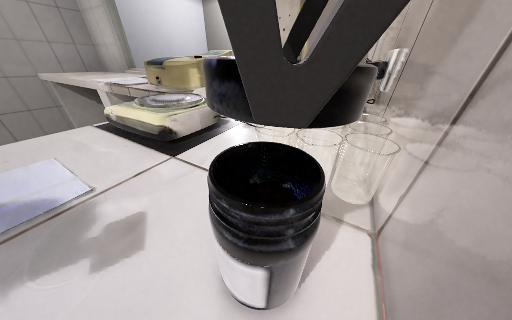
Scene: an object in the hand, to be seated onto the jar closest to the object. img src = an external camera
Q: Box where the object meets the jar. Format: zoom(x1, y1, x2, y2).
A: zoom(170, 0, 410, 240)
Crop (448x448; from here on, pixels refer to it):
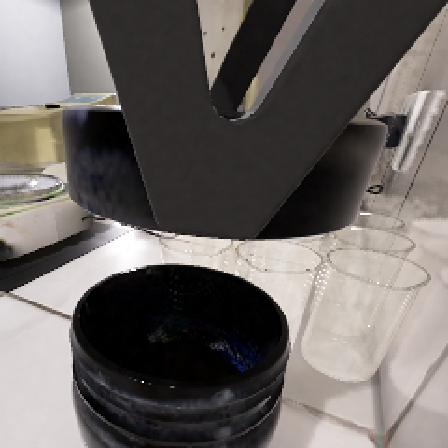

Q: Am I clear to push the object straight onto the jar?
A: Not yet. Shift the object 4.7 mm left and 7.7 mm to the near side. Then slide it straight on.

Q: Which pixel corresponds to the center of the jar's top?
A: (179, 307)

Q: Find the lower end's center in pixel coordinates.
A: (205, 194)

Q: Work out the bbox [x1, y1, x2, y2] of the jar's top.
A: [71, 263, 290, 388]

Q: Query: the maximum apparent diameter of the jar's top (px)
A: 220 px

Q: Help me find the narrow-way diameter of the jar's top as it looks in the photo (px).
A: 124 px

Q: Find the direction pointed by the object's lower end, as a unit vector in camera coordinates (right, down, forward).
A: [-0.04, 0.86, 0.52]

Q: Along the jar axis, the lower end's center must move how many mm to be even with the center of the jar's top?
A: 28.4 mm

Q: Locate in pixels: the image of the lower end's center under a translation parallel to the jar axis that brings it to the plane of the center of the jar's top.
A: (196, 294)

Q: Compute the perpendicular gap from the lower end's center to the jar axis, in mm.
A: 9.0 mm
